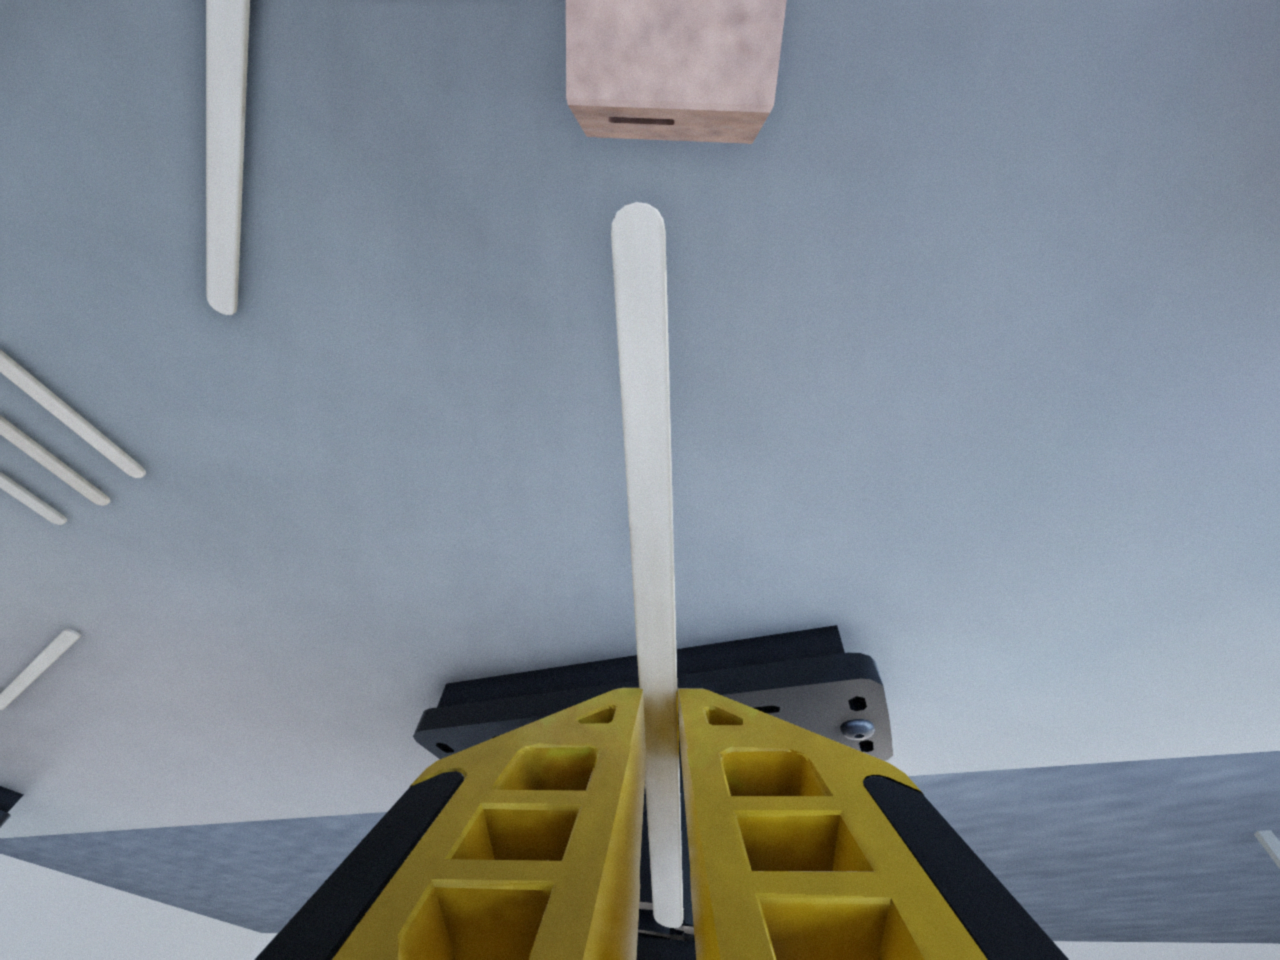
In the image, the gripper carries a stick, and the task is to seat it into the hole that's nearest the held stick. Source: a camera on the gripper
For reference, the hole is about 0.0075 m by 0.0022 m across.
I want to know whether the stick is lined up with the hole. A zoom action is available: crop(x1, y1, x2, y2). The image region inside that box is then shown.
crop(430, 40, 900, 510)
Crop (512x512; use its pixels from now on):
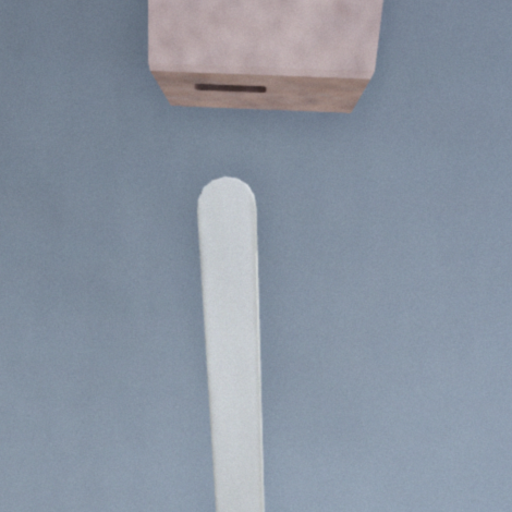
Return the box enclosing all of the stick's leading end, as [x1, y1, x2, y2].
[198, 174, 251, 180]
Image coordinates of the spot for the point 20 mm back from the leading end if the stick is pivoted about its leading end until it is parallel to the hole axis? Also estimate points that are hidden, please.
(217, 364)
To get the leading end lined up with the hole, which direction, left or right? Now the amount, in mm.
0.1 mm right
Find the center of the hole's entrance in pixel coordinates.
(230, 88)
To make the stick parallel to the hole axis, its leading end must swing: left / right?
Right
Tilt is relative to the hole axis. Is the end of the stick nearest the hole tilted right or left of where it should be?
left
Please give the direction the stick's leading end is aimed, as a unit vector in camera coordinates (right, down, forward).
[-0.05, -0.93, -0.37]
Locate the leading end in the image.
(225, 177)
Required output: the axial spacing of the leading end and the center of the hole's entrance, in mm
8.1
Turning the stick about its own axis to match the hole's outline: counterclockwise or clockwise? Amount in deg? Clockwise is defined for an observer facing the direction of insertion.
8.8 degrees clockwise
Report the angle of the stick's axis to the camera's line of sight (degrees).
83.1
